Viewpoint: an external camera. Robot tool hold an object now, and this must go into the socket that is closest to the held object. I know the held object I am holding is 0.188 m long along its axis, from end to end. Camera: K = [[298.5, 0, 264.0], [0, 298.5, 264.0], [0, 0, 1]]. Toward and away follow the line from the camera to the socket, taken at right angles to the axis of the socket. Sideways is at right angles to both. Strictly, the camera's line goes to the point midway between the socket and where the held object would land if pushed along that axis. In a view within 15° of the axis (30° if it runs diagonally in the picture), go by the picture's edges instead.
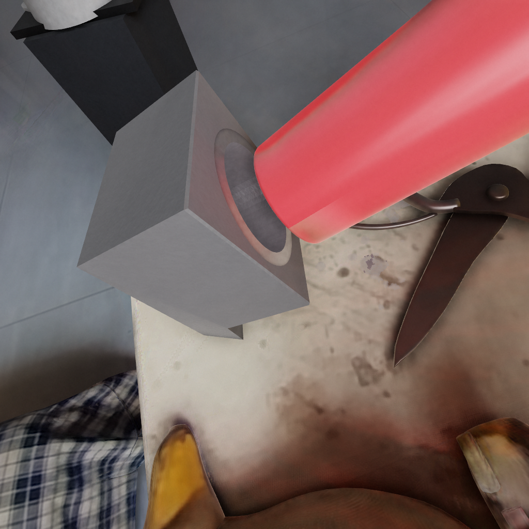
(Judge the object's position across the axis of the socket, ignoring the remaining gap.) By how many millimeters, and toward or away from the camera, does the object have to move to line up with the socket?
1.5 mm toward the camera.

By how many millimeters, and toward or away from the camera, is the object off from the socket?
1.5 mm away from the camera.

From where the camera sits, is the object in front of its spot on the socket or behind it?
behind

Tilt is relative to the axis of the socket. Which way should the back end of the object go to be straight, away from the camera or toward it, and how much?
Away from the camera, 7.3 degrees.

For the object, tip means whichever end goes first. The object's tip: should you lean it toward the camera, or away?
toward

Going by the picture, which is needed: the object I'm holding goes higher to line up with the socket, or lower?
higher

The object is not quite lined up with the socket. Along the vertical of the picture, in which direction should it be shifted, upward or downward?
Upward

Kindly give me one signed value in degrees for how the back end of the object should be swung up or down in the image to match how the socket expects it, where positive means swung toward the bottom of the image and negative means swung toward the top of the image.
+9.3°

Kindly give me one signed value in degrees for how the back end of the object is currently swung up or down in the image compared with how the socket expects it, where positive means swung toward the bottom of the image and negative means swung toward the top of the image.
-9.3°

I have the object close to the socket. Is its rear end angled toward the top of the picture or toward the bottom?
Top
